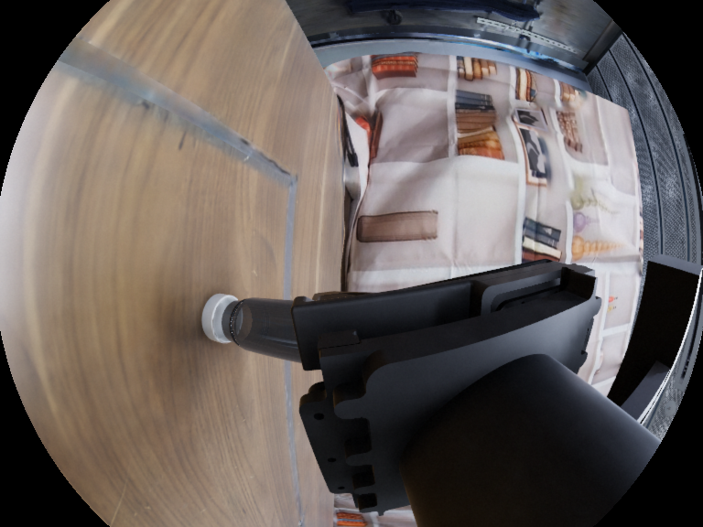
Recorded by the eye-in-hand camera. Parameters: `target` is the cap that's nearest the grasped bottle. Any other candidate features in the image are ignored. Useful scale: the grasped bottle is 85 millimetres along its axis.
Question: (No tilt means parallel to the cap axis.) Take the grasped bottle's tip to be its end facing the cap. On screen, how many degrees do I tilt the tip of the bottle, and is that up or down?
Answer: 2°, up
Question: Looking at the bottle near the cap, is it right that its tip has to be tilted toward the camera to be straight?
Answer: Yes
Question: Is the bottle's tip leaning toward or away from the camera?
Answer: It's leaning away from the camera.
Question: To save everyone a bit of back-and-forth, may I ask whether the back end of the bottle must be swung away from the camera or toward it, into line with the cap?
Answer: Away
